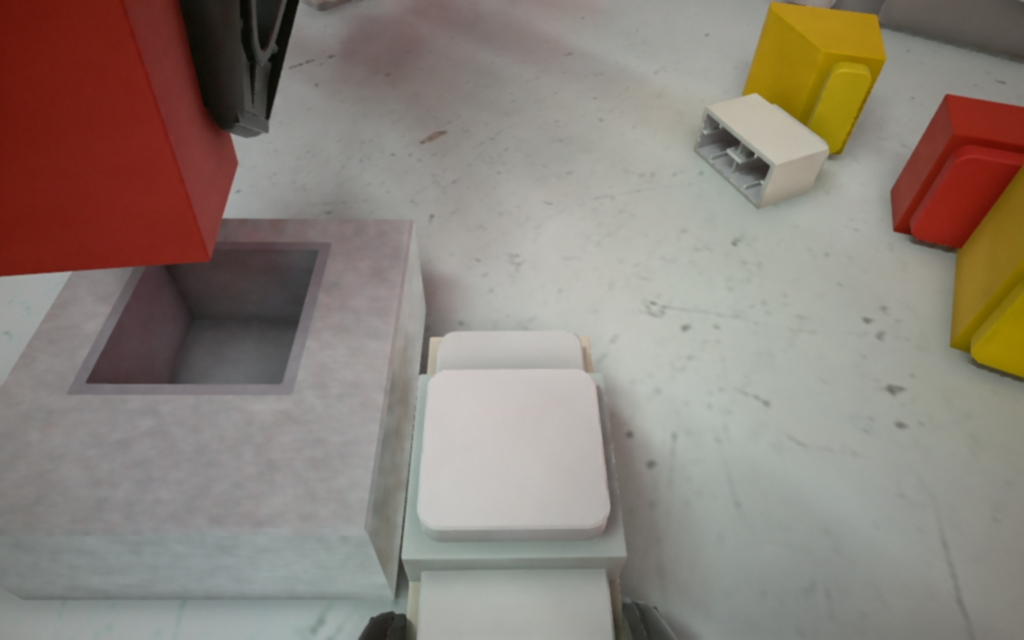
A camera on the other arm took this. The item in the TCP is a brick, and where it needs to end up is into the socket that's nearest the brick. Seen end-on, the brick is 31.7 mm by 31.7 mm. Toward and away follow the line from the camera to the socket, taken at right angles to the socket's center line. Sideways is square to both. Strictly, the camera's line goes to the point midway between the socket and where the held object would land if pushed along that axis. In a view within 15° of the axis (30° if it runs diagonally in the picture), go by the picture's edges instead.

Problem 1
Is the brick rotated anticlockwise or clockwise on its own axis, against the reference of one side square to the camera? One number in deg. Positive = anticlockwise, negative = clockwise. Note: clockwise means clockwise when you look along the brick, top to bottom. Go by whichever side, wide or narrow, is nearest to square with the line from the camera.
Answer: -24

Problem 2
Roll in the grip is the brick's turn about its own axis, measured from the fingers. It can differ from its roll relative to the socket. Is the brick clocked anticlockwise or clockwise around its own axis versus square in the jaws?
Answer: Anticlockwise

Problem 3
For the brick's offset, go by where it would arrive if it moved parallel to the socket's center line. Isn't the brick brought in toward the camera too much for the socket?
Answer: No

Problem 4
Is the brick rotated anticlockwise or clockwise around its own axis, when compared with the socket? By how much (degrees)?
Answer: 10° anticlockwise

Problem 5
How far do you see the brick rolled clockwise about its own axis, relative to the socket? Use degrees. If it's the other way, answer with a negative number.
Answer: -10

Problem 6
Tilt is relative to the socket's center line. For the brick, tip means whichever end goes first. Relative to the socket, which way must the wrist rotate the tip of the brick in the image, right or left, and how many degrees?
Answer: Right, 6 degrees

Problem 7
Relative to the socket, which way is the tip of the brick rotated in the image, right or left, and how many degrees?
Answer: Left, 6 degrees

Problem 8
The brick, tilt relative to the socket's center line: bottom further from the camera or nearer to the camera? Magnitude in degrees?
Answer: 6° nearer
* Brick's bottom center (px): (125, 213)
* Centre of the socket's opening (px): (212, 310)
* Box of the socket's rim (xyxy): [84, 248, 319, 384]
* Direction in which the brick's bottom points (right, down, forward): [-0.04, 0.75, 0.66]
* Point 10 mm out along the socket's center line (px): (192, 272)

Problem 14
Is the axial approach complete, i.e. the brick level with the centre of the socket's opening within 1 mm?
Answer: No
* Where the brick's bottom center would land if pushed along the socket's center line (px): (170, 291)
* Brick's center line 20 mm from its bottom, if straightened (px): (62, 103)
